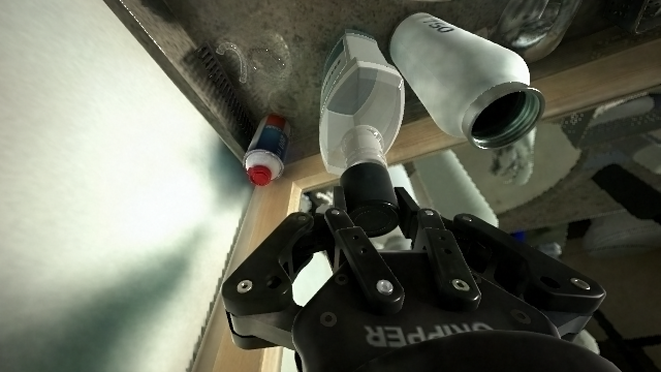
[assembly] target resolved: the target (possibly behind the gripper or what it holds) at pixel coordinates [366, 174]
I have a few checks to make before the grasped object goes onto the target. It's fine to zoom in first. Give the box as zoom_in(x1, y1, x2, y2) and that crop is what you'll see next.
zoom_in(300, 160, 410, 270)
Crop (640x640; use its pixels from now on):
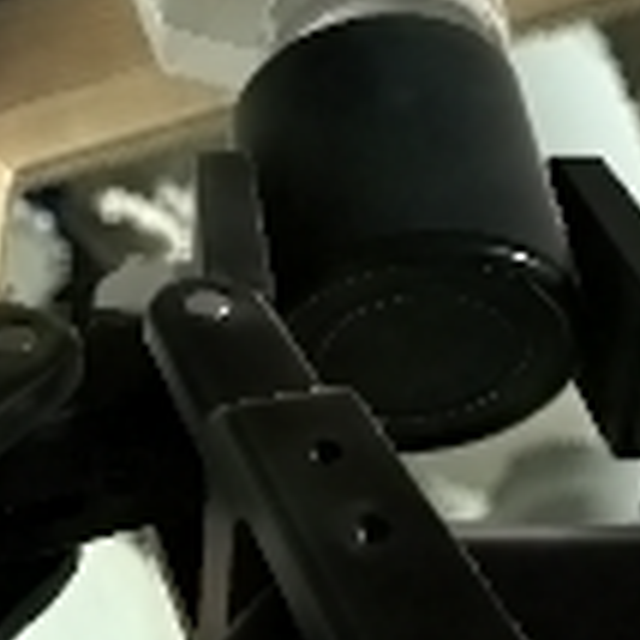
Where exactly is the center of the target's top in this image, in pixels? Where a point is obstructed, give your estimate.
[388, 83]
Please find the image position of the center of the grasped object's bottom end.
[375, 127]
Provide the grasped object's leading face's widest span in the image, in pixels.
297 px
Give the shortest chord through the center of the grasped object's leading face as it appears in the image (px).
212 px
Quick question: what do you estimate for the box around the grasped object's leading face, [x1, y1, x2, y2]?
[228, 10, 523, 226]
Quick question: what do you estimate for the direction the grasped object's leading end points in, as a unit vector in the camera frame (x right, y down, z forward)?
[-0.01, -0.69, 0.72]
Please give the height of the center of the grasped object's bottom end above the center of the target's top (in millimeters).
6.3 mm
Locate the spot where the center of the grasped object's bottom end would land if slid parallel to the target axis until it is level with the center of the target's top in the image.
[370, 97]
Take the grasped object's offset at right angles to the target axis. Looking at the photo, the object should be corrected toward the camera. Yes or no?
Yes
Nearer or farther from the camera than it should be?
farther
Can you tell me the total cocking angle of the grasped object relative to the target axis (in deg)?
1°
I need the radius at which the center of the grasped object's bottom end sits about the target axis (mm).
3.6 mm
